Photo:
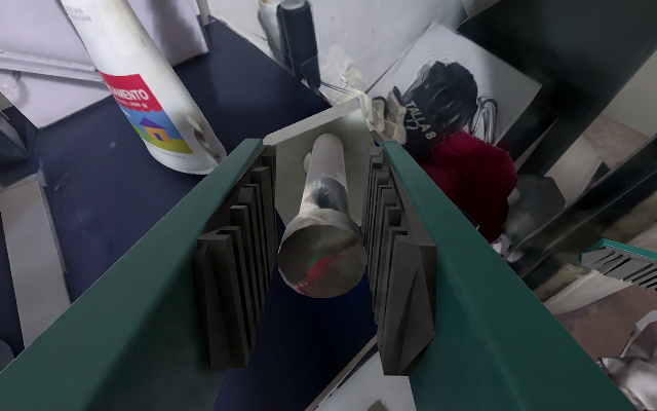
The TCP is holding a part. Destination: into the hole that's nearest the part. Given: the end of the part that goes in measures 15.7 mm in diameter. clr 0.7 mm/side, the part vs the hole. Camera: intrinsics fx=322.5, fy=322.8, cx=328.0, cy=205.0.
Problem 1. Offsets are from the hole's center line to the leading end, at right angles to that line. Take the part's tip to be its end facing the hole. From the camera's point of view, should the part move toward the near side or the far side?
Toward the far side.
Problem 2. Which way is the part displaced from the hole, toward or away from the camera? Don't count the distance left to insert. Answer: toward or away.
toward
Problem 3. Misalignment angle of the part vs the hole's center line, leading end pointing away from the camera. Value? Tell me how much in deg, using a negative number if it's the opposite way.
-1
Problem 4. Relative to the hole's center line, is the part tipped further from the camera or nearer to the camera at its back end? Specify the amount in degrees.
1° further
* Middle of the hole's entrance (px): (318, 164)
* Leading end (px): (328, 148)
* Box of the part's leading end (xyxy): [313, 133, 342, 161]
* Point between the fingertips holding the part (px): (321, 187)
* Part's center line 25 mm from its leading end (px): (327, 162)
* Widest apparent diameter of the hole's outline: 31 px
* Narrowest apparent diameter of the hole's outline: 29 px
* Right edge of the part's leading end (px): (342, 150)
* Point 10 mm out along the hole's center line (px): (317, 170)
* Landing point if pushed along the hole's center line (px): (328, 147)
